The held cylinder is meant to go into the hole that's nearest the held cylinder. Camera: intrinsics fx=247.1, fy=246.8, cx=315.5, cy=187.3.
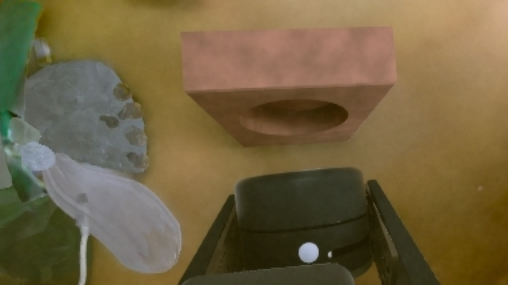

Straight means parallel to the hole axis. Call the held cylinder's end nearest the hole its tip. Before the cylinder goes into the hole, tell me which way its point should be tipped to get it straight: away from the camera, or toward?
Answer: Away

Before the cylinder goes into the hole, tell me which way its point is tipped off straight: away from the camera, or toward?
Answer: Toward

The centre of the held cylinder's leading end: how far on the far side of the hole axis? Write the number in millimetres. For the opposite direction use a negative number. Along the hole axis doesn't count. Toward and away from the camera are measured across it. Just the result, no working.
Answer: -20

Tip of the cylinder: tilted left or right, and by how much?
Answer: Left by 2°

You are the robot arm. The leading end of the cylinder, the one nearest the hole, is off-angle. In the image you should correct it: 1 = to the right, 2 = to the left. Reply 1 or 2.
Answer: 1
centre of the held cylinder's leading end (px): (298, 173)
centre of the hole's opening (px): (295, 120)
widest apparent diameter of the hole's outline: 109 px
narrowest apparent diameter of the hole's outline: 36 px
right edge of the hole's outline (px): (347, 118)
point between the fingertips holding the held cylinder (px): (305, 210)
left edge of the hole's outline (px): (241, 123)
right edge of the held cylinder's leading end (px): (358, 166)
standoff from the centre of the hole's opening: 30 mm
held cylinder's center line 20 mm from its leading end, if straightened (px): (302, 218)
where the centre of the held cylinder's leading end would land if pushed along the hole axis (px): (294, 106)
